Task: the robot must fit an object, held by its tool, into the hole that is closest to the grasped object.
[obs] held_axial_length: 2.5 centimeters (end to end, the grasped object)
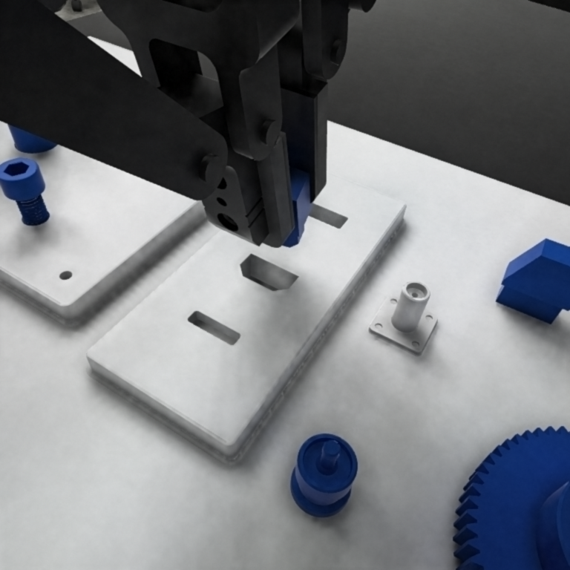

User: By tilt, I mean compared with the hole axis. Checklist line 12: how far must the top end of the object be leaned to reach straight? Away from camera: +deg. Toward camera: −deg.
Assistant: 11°
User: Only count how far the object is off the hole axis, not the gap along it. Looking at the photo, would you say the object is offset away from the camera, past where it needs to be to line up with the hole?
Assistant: Yes
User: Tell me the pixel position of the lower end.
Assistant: (275, 233)
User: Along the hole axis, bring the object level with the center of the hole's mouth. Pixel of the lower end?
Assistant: (274, 257)
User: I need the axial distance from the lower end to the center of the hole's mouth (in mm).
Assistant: 10.8 mm
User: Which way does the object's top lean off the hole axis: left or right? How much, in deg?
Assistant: left, 7 degrees
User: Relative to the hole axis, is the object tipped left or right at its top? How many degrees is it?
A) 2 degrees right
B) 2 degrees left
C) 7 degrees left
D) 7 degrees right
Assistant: C
